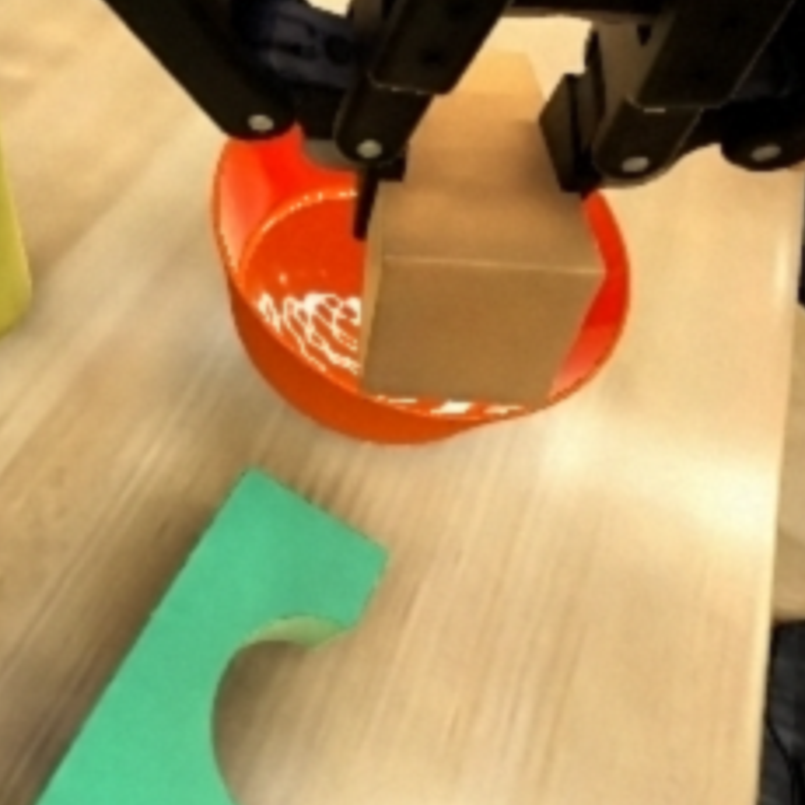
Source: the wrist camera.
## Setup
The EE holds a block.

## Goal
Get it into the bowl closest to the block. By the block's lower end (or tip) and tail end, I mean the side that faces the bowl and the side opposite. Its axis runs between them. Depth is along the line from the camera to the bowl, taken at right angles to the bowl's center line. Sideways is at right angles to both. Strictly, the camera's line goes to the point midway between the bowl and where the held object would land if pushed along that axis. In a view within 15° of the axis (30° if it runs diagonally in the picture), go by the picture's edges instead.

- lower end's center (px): x=435, y=273
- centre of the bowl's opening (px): x=427, y=217
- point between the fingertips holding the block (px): x=445, y=209
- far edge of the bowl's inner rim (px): x=498, y=102
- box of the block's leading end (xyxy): [356, 174, 542, 410]
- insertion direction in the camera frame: [-0.18, 0.54, 0.82]
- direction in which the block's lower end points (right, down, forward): [-0.03, 0.71, 0.70]
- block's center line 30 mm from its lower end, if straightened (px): x=485, y=195
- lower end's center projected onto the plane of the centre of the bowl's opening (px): x=416, y=302
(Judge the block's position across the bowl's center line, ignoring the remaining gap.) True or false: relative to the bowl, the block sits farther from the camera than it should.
False
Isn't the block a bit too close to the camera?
Yes
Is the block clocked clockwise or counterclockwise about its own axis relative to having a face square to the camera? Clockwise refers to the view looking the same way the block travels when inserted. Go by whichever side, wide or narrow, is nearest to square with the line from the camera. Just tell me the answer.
counterclockwise
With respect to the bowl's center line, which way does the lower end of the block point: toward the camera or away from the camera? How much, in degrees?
toward, 6.5°
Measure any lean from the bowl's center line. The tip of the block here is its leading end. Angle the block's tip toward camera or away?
away
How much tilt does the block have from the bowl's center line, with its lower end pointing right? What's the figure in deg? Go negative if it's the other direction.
+13.2
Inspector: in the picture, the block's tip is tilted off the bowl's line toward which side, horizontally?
Right
